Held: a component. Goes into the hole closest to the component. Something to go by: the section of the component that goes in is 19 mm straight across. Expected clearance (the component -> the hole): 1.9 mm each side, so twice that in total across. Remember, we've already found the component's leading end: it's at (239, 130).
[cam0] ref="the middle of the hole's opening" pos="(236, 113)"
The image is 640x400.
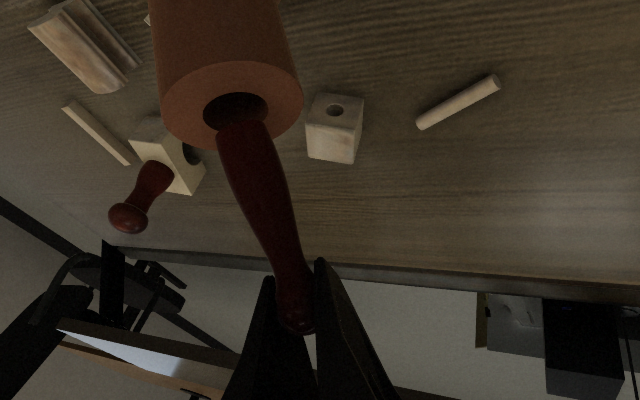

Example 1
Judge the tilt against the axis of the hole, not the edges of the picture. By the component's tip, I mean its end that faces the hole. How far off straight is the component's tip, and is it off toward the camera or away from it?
12.6°, toward the camera
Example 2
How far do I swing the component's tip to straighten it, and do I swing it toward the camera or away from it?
12.6°, away from the camera
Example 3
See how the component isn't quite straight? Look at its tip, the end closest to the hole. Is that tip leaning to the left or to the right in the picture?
Left
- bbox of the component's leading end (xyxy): [213, 117, 264, 142]
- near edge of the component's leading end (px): (238, 120)
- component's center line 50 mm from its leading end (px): (289, 269)
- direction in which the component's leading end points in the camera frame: [-0.35, -0.93, 0.13]
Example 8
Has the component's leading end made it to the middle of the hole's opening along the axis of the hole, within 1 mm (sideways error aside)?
no
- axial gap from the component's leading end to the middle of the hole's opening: 6.8 mm
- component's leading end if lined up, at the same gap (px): (239, 129)
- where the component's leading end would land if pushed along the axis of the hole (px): (236, 114)
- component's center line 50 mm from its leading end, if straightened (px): (268, 271)
